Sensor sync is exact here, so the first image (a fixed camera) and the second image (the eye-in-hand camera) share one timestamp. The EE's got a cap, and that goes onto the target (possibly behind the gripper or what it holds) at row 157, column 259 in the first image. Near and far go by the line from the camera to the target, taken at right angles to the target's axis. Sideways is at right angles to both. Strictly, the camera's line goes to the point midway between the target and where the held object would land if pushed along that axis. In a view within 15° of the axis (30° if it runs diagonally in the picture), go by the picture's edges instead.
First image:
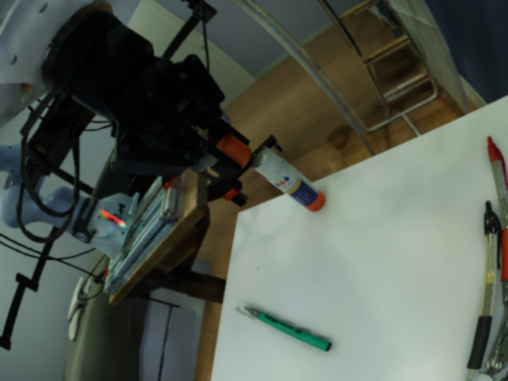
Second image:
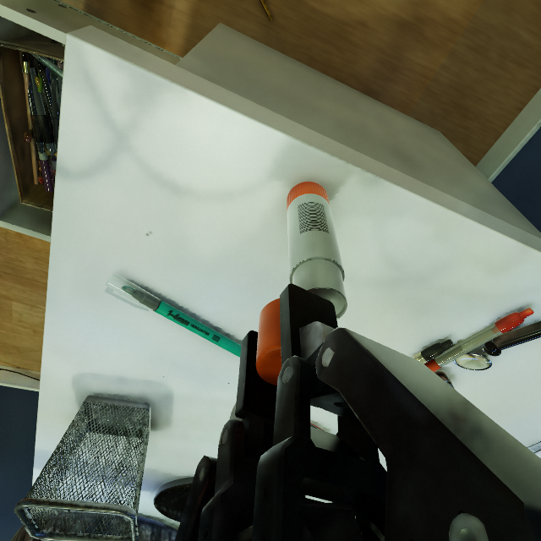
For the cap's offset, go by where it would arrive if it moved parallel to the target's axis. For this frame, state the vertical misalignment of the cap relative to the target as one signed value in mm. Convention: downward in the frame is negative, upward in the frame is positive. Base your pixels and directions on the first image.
-12.1 mm
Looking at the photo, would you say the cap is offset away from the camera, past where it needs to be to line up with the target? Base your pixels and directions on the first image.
Yes
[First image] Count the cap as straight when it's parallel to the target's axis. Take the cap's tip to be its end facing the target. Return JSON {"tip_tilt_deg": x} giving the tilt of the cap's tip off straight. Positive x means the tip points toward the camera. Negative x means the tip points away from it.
{"tip_tilt_deg": 2}
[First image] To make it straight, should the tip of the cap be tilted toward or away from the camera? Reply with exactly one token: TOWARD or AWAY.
AWAY
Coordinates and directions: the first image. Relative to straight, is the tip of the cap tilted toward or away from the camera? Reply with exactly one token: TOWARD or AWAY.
TOWARD
